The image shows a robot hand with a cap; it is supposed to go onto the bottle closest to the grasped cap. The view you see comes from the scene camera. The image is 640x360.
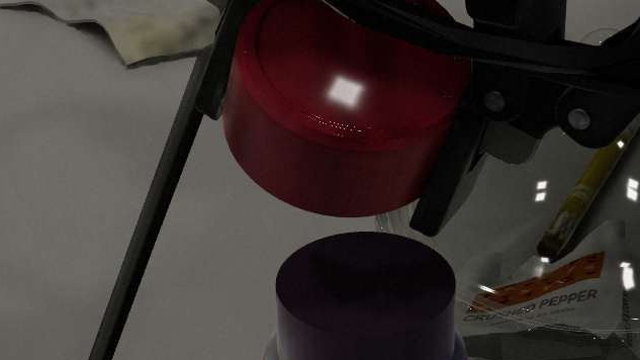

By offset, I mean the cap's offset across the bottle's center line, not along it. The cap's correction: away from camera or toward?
Toward the camera.
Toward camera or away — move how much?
2 mm toward the camera.
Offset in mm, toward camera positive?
-2 mm
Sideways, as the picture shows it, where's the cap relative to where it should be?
Too far left
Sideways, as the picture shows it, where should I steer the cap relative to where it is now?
Further right
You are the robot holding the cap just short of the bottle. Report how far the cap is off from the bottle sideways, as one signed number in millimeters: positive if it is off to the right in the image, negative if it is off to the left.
-6 mm
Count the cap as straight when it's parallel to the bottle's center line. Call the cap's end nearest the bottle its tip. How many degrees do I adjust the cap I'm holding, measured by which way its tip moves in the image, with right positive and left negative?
9.9°
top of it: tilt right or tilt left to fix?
left
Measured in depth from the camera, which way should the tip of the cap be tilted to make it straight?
Toward the camera
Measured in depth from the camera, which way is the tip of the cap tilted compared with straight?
Away from the camera
